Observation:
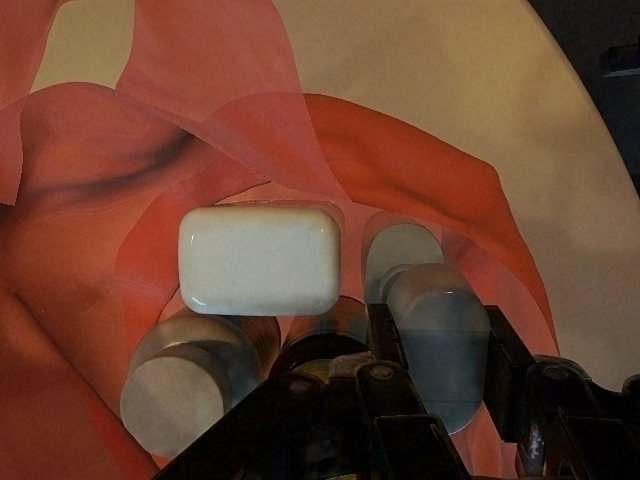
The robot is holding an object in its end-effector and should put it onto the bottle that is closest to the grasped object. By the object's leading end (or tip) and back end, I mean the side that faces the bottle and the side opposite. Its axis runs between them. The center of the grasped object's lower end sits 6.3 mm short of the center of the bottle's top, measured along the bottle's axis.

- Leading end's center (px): (427, 332)
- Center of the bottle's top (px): (409, 298)
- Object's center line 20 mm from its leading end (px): (440, 365)
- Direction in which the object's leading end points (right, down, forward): [0.01, -0.29, 0.96]
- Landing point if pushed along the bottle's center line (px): (425, 327)
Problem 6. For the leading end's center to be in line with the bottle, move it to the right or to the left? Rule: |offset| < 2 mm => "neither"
Left
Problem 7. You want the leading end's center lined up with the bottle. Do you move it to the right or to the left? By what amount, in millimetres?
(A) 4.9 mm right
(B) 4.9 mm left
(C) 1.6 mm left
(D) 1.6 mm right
B
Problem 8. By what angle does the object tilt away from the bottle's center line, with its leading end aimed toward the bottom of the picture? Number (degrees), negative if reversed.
-11
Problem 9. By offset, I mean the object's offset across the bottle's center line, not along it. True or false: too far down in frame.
True
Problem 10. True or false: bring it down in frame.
False
